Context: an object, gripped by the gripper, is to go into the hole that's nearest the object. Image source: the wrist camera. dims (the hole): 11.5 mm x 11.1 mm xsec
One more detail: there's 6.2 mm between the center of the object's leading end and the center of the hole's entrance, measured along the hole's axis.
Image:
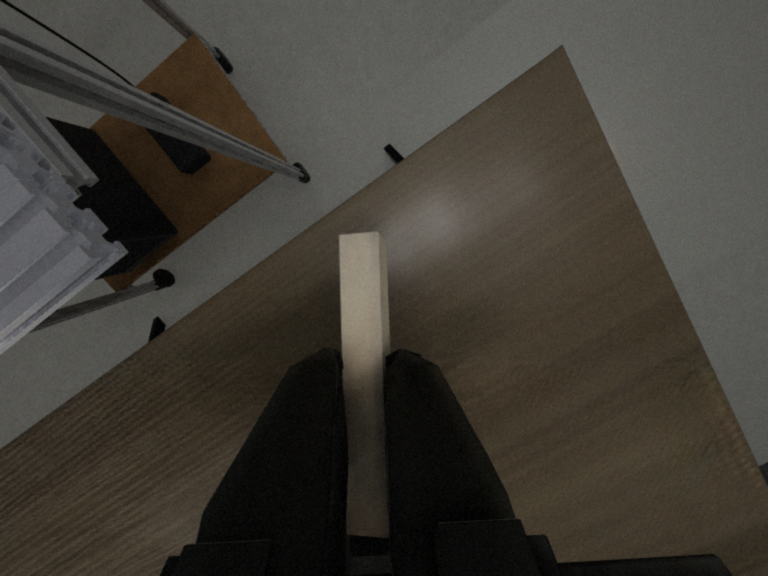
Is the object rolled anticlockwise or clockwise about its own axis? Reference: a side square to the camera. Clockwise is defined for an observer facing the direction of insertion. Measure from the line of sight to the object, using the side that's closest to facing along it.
clockwise

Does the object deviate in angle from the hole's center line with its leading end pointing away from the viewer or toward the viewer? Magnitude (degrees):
toward, 19.0 degrees

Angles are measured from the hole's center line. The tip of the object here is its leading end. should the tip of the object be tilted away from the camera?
yes

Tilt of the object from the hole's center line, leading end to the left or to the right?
left

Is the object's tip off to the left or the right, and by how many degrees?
The left, 3.1°

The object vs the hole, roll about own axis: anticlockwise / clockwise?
clockwise

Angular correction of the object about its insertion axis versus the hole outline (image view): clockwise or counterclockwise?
counterclockwise

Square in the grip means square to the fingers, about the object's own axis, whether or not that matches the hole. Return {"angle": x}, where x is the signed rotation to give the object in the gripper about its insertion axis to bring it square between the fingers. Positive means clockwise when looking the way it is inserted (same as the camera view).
{"angle": -11.5}

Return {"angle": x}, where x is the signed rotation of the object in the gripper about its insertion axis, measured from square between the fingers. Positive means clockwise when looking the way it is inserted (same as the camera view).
{"angle": 11.5}

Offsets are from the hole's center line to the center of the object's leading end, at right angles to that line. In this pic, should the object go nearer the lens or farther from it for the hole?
Farther

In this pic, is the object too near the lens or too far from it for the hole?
Too near

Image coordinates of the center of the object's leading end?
[372, 521]

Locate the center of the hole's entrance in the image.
[366, 531]

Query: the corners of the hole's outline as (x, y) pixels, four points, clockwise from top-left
[346, 510], [387, 508], [389, 554], [341, 557]

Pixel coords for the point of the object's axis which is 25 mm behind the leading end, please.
[369, 413]

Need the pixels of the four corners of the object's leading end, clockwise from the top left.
[357, 506], [396, 509], [390, 539], [345, 535]

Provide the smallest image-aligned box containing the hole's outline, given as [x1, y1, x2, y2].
[341, 508, 389, 557]

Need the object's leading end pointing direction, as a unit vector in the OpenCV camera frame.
[0.04, 1.00, -0.09]

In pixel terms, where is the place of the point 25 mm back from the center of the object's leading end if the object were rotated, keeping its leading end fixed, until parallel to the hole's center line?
[365, 431]

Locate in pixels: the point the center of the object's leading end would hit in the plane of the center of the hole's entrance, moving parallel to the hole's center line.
[374, 541]
